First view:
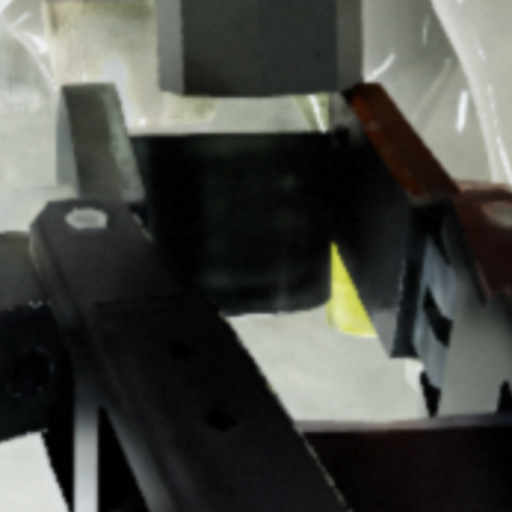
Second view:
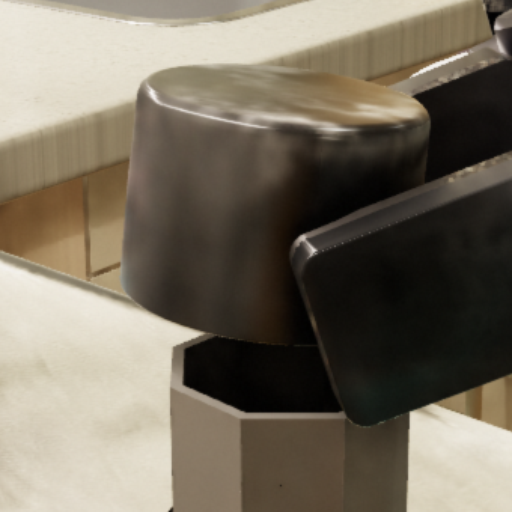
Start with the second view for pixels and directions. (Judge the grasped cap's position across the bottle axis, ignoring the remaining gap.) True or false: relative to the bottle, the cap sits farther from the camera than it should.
True
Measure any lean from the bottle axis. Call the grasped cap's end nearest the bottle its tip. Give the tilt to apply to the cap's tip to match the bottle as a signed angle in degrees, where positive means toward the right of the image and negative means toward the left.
+7°
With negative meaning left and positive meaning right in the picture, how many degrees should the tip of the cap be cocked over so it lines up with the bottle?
7°
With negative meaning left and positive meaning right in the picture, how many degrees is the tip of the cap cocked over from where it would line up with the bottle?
-7°
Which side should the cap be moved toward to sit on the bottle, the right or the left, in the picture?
right
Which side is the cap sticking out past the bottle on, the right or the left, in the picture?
left
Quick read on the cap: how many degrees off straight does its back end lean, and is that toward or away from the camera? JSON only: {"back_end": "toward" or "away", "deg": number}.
{"back_end": "away", "deg": 3}
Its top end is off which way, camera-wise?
Away from the camera.
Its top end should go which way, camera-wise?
Toward the camera.
